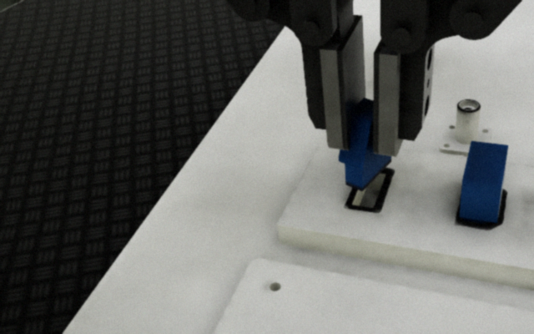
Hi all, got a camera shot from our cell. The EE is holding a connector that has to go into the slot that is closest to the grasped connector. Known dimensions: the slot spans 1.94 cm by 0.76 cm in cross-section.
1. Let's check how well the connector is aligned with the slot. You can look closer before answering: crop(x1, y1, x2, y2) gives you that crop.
crop(280, 70, 440, 230)
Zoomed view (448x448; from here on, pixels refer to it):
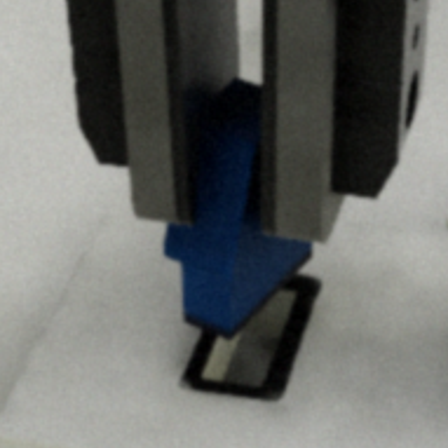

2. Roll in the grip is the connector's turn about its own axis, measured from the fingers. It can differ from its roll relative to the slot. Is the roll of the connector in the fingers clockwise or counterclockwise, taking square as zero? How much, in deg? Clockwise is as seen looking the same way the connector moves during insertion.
17.6° clockwise

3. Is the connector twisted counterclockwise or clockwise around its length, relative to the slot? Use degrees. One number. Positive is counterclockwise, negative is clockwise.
-18.3

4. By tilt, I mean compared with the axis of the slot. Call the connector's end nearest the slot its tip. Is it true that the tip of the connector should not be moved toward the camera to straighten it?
No

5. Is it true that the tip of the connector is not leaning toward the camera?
Yes

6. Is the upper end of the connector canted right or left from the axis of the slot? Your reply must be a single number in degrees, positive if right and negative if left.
0.0

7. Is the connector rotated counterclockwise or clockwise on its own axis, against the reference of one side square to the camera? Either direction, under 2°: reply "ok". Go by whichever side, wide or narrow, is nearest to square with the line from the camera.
Clockwise
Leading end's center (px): [249, 288]
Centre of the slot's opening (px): [250, 331]
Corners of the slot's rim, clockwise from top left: [239, 278], [299, 287], [261, 387], [198, 377]
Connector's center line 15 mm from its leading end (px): [247, 187]
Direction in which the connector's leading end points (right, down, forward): [0.11, 0.77, 0.63]
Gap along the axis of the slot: 6.2 mm
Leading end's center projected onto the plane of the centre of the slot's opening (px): [249, 328]
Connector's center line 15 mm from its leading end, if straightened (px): [247, 185]
